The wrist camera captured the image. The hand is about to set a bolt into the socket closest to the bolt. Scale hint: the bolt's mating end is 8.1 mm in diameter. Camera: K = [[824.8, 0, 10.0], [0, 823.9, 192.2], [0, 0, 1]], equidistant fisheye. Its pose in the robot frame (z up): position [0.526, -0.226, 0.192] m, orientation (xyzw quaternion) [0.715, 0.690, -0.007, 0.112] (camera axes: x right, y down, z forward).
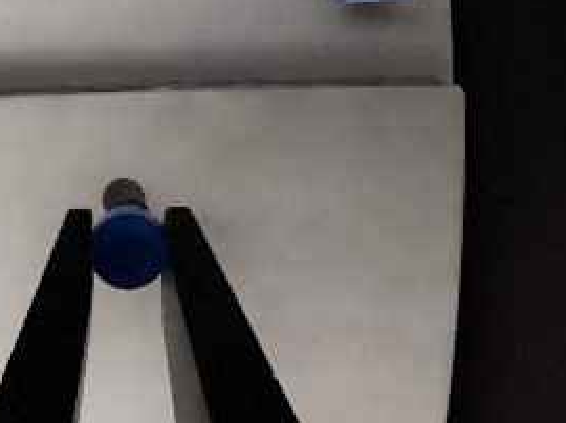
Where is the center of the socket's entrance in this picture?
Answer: (124, 199)
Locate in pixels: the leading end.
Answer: (131, 219)
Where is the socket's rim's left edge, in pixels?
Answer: (102, 198)
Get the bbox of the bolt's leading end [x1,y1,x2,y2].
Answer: [109, 198, 152, 240]
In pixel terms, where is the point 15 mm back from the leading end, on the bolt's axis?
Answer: (129, 235)
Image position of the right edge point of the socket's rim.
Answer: (145, 199)
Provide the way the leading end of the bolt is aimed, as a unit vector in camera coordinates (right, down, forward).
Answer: [0.16, -0.16, 0.97]
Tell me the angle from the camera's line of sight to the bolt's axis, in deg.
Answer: 11
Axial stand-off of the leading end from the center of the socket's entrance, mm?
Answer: Can't tell exactly from nearly end-on: about 2 to 20 mm. A side view would settle it.
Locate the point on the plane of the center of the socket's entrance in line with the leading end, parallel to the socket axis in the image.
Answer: (132, 208)
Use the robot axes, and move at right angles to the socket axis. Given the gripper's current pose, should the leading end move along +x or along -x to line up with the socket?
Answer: -x
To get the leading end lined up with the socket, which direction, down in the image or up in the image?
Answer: up
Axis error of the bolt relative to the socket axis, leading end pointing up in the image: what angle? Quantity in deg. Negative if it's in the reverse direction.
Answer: 0
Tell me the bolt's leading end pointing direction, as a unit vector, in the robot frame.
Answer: [-0.01, 0.00, -1.00]
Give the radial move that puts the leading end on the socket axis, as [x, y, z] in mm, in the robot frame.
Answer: [-1.9, -1.6, 0.0]
